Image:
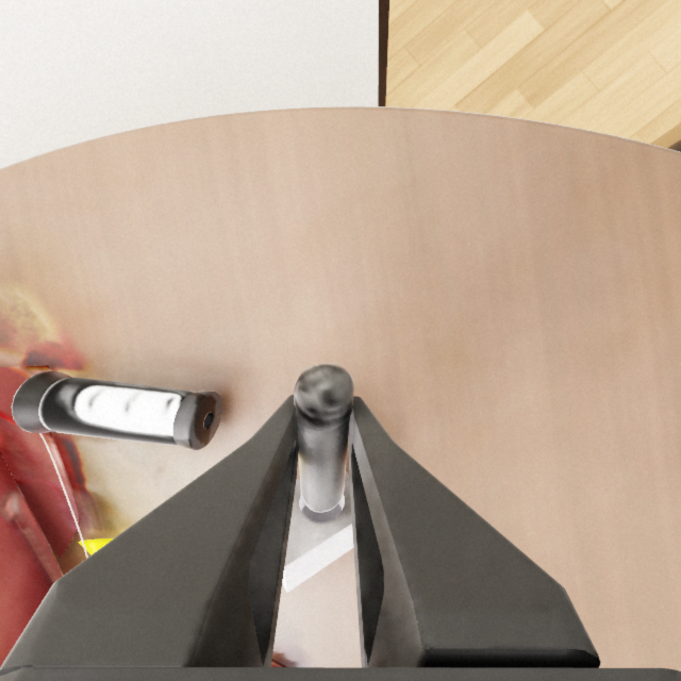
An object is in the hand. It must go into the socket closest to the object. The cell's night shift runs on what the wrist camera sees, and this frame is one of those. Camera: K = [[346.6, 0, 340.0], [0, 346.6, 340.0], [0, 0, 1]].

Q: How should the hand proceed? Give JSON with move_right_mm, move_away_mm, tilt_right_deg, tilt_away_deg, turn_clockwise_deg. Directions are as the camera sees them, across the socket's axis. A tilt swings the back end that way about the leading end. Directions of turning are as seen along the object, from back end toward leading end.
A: {"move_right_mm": 0.2, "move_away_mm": -0.5, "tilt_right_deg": 1, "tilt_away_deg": 1, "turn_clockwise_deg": 0}
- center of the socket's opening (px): (322, 500)
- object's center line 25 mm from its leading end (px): (321, 455)
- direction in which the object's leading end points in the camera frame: [-0.03, 0.81, 0.58]
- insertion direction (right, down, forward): [-0.04, 0.82, 0.57]
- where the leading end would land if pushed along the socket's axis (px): (321, 499)
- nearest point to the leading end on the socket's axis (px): (322, 497)
